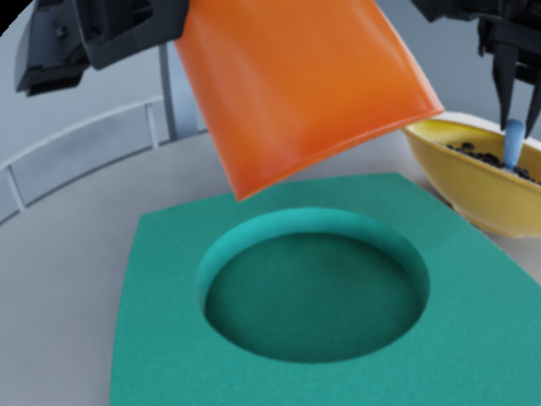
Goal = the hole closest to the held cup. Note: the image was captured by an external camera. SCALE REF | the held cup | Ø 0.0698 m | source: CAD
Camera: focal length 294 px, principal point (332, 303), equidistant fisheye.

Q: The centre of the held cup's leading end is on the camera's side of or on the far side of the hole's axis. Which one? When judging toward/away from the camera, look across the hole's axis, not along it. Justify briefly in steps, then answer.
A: Lower end at (339, 152), hole at (312, 261)
Gap along the axis ≈ 26.9 mm
Pushed straight in, it lands at (334, 224)
Its miss has a component of 37.8 px away from the camera
Scale that way ≈ 1.68 px/mm
Offset = 37.8 / 1.68 = 22.5 mm
Final answer: far side
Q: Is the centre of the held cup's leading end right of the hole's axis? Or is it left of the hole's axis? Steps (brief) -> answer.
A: Lower end at (339, 152), hole at (312, 261)
Gap along the axis ≈ 26.9 mm
Pushed straight in, it lands at (334, 224)
Its miss has a component of 20.9 px right
Scale that way ≈ 3.06 px/mm
Offset = 20.9 / 3.06 = 6.8 mm
Final answer: right
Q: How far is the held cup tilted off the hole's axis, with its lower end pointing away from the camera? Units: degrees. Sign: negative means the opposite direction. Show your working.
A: If it were straight, the held cup would be seen about 74° from end-on
It's seen about 91° from end-on
Its rear end leans 91 - 74 = 17° away from the camera, so its lower end points towards the camera
Final answer: -17
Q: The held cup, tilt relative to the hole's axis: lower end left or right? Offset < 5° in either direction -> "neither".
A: right
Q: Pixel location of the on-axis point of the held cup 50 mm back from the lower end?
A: (271, 26)
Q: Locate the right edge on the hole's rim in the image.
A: (426, 267)
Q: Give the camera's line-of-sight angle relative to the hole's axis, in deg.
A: 52°
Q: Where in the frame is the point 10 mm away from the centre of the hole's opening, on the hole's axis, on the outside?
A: (312, 233)
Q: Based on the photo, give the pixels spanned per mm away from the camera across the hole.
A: 2.1
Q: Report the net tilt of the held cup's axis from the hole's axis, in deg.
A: 32°
